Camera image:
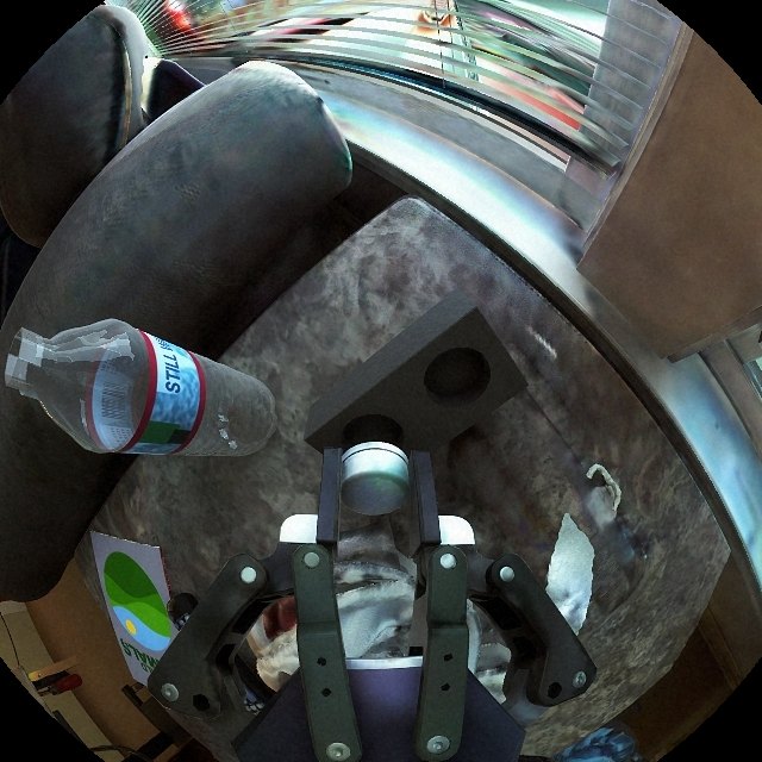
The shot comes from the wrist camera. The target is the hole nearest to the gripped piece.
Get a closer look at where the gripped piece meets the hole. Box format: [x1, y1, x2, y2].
[300, 370, 470, 540]
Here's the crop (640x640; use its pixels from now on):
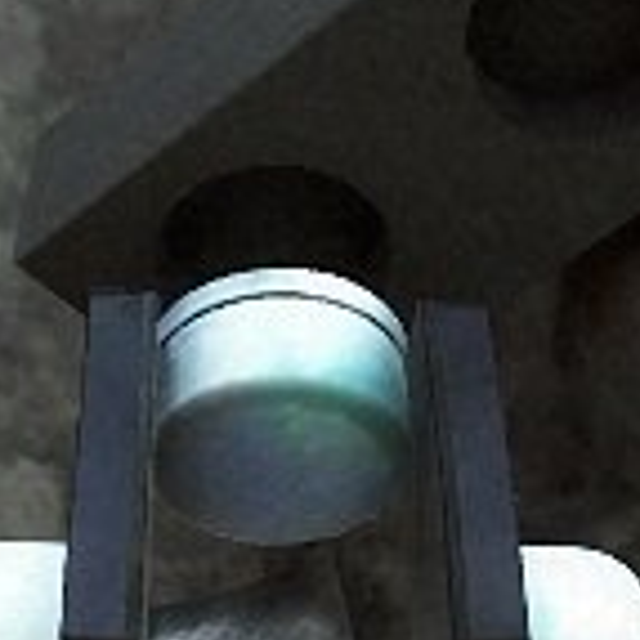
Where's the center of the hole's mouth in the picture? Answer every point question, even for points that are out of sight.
(274, 260)
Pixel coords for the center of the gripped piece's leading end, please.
(277, 365)
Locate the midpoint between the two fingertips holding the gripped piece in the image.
(283, 342)
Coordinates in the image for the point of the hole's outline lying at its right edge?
(393, 254)
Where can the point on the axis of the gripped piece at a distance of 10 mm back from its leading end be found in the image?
(281, 434)
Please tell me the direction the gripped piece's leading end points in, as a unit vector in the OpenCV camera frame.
[-0.06, -0.51, 0.86]
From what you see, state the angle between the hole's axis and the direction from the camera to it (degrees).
41°
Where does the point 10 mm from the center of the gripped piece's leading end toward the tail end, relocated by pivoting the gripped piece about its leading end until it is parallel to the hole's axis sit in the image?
(280, 434)
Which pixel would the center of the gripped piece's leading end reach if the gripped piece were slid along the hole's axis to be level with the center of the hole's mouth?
(271, 241)
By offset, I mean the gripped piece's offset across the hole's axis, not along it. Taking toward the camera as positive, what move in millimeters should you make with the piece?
-3.1 mm
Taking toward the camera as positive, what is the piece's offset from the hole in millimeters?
3.1 mm
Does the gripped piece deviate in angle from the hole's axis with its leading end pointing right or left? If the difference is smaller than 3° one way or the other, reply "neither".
neither
